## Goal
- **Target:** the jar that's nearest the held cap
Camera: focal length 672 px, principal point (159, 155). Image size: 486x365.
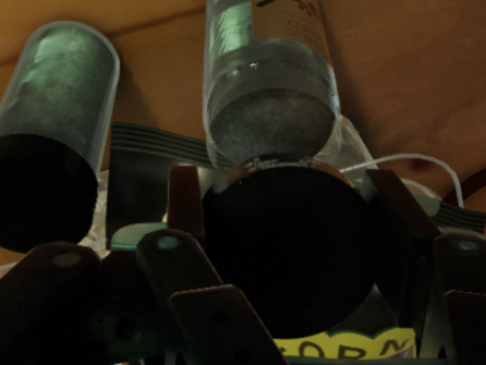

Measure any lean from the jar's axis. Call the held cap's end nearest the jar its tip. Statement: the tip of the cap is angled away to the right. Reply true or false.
false
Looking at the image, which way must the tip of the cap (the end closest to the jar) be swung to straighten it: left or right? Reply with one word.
right
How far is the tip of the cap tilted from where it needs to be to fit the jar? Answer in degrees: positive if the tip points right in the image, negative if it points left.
-5°
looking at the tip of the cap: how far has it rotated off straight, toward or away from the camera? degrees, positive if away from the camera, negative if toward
+24°
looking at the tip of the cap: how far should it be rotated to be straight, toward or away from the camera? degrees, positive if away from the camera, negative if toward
-24°
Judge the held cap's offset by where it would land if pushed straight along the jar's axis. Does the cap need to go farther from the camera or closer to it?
Closer to the camera, by 1.6 mm.
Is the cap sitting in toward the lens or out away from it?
out
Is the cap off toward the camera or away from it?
away
